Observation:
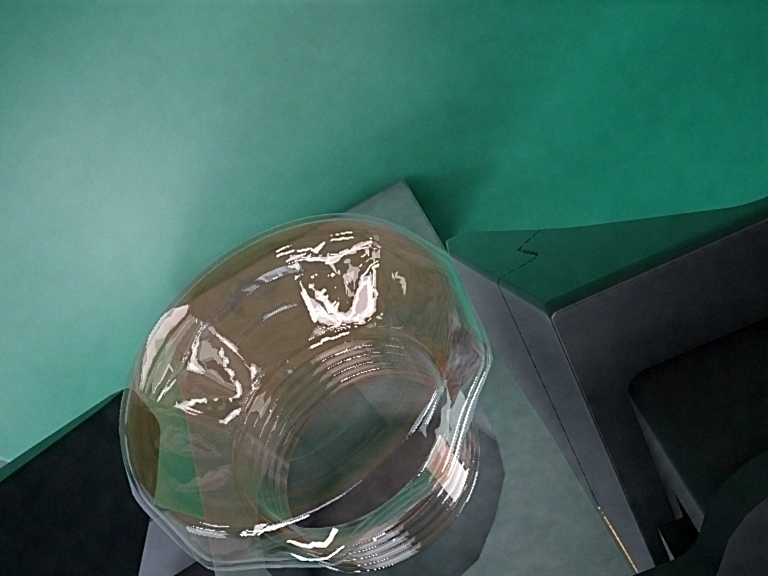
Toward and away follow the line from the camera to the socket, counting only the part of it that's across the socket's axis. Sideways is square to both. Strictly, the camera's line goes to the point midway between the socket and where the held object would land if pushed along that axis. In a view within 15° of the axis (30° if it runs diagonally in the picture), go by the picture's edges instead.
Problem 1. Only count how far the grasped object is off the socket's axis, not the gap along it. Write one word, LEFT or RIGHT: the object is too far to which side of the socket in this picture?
RIGHT
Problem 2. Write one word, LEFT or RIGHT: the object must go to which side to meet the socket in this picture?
LEFT
